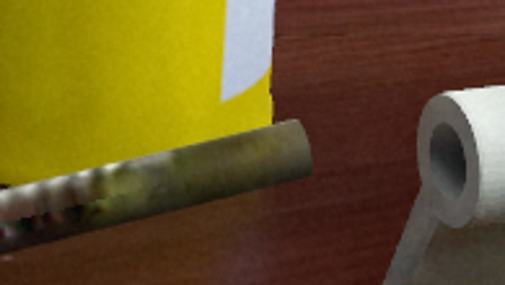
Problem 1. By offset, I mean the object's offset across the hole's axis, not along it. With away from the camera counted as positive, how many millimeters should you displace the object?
-7 mm
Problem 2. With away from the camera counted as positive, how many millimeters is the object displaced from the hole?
7 mm
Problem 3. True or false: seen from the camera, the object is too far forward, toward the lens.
False
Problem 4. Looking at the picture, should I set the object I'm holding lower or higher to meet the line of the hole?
lower
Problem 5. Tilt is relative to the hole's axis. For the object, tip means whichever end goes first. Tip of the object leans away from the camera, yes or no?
No
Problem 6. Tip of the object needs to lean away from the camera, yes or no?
Yes
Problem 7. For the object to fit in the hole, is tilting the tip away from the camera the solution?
Yes
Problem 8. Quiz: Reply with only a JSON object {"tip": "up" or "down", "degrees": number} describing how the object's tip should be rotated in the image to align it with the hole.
{"tip": "down", "degrees": 6}
